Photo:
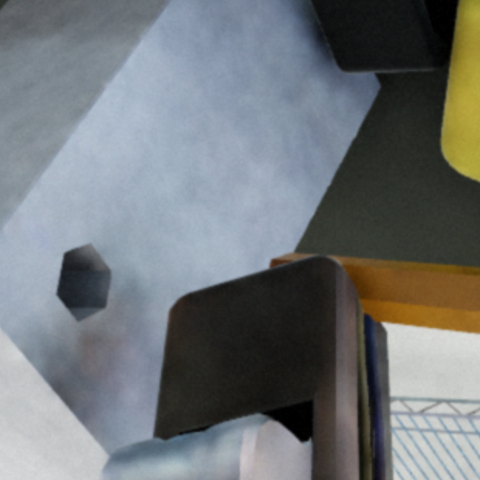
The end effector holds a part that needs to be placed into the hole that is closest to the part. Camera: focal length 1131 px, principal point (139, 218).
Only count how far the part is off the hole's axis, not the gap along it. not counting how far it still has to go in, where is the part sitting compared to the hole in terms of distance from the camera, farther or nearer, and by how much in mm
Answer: farther, 4.7 mm

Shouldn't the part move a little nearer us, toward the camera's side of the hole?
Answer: Yes

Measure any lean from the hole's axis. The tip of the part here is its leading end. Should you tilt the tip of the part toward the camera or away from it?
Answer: toward

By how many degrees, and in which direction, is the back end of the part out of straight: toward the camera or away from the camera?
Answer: 3°, toward the camera

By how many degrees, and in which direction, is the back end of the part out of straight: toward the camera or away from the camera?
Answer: 3°, toward the camera

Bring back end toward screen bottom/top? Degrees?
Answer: Toward screen top, 5°

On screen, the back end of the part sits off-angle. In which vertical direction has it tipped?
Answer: Down

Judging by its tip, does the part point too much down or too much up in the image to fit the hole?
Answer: up
